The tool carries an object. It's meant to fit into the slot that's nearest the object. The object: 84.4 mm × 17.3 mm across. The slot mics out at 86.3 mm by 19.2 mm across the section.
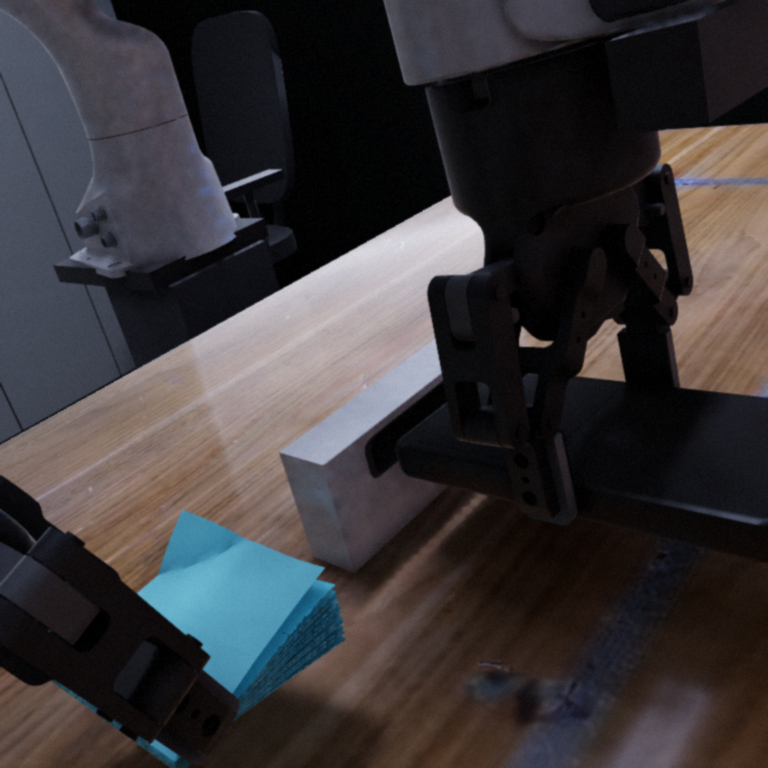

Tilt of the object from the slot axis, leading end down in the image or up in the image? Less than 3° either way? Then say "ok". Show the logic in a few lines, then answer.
Leading end at (445, 416)
50 mm back along its center line: (533, 431)
If it were straight, that would be at (534, 435)
The difference has a component of 3.4 px up in the image
At about 2.25 px/mm, that's 3.4 / 2.25 = 1.5 mm
Its tail end leans asin(1.5 / 50) = 2° that way, so its leading end points down in the image
Final answer: ok

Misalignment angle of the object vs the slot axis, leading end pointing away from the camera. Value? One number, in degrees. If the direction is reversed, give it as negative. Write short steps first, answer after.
Leading end at (445, 416)
50 mm back along its center line: (533, 431)
If it were straight, that would be at (534, 435)
The difference has a component of 2.4 px closer to the camera
At about 1.14 px/mm, that's 2.4 / 1.14 = 2.1 mm
Its tail end leans asin(2.1 / 50) = 2° that way, so its leading end points farther from the camera
Final answer: 2

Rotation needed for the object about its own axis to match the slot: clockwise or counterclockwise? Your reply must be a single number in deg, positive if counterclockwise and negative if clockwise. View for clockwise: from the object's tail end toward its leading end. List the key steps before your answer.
Across its leading end, its midline runs from (442, 403) to (448, 430)
Matched to the slot, that would run from (442, 403) to (449, 430)
So it's rolled about 1° clockwise
Final answer: 1
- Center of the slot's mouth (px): (429, 413)
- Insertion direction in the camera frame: [-0.74, -0.14, 0.65]
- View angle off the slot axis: 53°
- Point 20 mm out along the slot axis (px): (461, 420)
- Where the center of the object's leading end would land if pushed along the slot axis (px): (429, 413)
